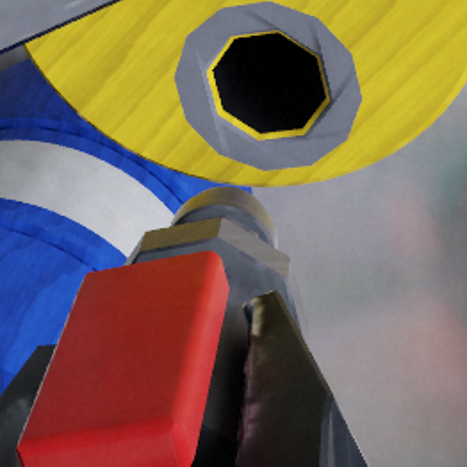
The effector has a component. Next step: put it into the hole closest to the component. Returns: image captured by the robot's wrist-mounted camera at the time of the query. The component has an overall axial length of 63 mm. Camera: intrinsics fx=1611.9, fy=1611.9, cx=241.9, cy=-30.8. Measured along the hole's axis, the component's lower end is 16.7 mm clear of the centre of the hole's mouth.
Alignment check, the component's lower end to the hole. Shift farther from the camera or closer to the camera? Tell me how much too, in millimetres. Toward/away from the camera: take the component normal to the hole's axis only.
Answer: closer, 9 mm
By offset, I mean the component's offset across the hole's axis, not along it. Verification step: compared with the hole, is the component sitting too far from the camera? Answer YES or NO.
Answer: YES
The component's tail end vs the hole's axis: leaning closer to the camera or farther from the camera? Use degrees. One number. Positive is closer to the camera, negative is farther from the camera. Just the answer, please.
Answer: 8.3
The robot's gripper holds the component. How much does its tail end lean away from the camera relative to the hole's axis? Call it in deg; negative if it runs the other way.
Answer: -8.3
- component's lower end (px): [226, 224]
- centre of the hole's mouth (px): [267, 88]
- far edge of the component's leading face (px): [211, 263]
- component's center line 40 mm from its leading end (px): [181, 423]
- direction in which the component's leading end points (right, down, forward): [0.09, -0.29, 0.95]
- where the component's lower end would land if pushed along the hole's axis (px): [255, 151]
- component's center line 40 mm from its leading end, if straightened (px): [132, 461]
